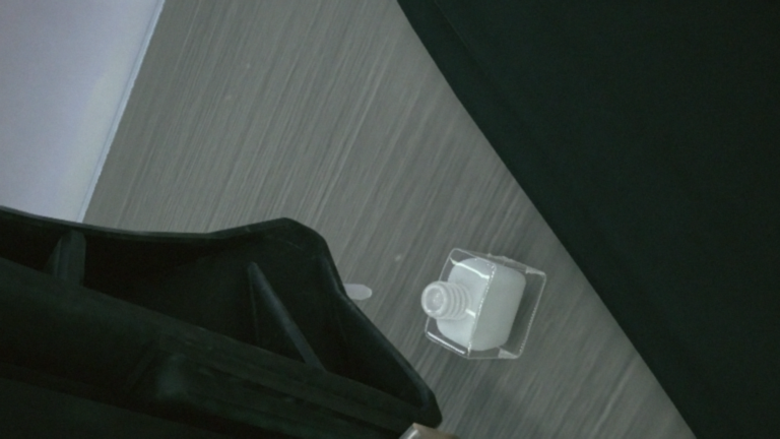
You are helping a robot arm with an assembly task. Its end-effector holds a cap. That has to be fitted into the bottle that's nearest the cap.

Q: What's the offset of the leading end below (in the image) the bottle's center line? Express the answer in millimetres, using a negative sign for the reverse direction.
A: 0

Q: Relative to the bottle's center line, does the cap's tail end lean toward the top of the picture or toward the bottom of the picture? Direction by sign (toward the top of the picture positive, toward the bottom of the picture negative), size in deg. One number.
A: 0

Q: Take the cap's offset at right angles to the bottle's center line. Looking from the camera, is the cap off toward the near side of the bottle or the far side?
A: Far side

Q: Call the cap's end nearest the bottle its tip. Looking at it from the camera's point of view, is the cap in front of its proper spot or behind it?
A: behind
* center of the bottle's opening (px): [433, 299]
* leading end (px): [368, 292]
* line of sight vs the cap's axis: 41°
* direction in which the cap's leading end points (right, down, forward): [0.64, 0.14, 0.76]
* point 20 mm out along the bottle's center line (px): [389, 295]
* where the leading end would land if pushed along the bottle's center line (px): [425, 298]
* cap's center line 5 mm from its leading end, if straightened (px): [356, 291]
